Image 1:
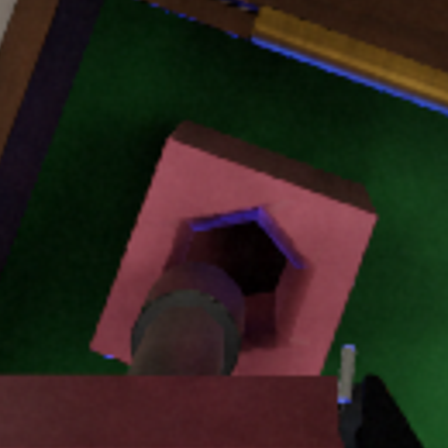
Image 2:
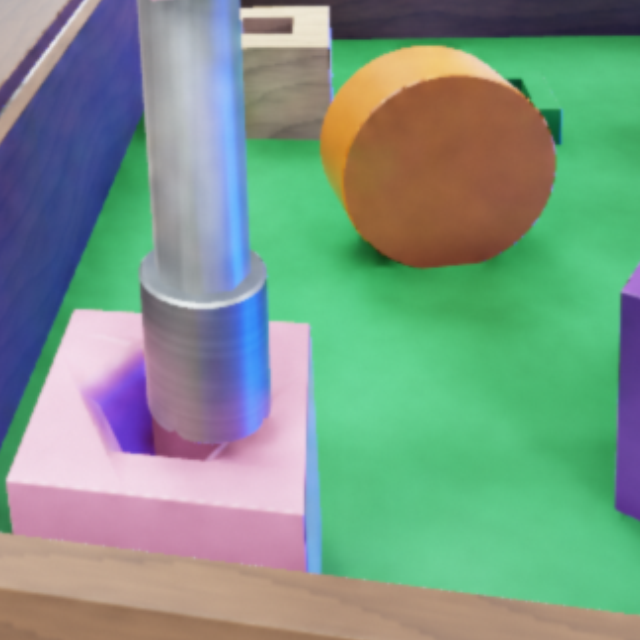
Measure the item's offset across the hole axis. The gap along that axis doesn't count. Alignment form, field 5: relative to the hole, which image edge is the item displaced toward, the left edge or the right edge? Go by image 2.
Right edge

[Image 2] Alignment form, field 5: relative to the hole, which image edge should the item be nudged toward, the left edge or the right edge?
Left edge

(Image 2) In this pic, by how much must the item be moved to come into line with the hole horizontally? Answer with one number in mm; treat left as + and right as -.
+3.5 mm

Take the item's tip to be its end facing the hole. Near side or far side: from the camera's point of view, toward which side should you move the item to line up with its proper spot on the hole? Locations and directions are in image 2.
Far side
